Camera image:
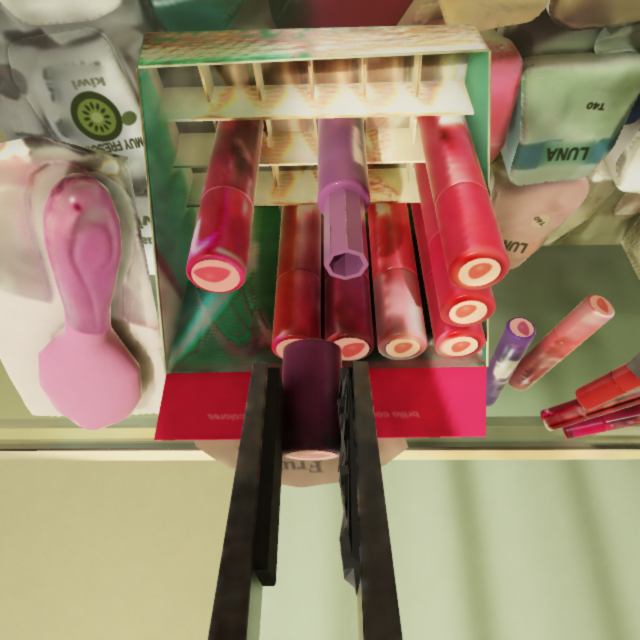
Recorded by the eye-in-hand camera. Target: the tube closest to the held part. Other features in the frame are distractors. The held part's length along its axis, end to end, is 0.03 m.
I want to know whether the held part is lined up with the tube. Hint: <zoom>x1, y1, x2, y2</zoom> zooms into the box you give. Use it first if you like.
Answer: <zoom>220, 240, 510, 530</zoom>
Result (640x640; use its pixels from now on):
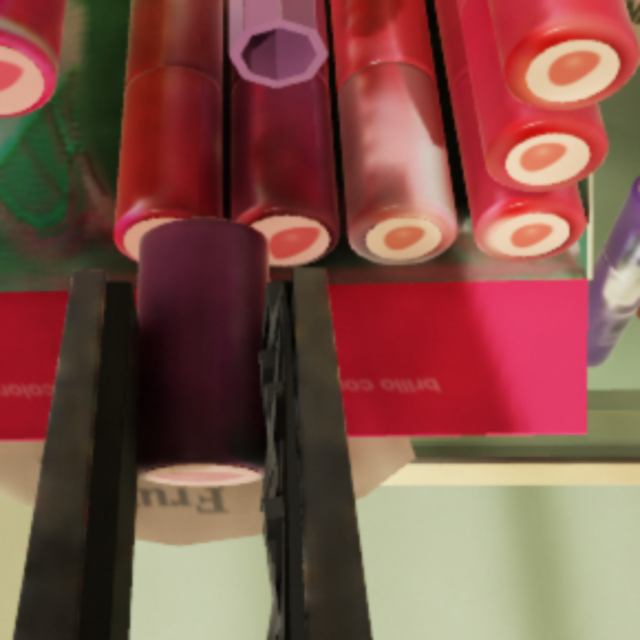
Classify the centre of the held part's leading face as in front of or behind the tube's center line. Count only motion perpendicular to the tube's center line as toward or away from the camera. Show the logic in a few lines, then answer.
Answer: Leading end at (203, 241), tube at (278, 55)
Gap along the axis ≈ 19.0 mm
Pushed straight on, it lands at (205, 129)
Its miss has a component of 73.6 px away from the viewer
Scale that way ≈ 4.87 px/mm
Offset = 73.6 / 4.87 = 15.1 mm
=> Behind
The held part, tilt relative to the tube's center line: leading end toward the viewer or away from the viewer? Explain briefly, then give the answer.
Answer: If it were straight, the held part would be seen about 56° from end-on
It's seen about 68° from end-on
Its tail end leans 68 - 56 = 12° away from the viewer, so its leading end points toward the viewer
=> Toward
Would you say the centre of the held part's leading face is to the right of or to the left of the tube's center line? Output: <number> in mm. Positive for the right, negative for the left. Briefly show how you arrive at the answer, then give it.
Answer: Leading end at (203, 241), tube at (278, 55)
Gap along the axis ≈ 19.0 mm
Pushed straight on, it lands at (205, 129)
Its miss has a component of 73.5 px to the left
Scale that way ≈ 7.35 px/mm
Offset = 73.5 / 7.35 = 10.0 mm
=> -10.0
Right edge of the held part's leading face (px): (268, 241)
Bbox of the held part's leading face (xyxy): [139, 216, 268, 264]
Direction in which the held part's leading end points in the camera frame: [0.00, -0.90, 0.43]
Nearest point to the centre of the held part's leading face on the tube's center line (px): (282, 170)
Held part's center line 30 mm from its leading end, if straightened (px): (200, 458)
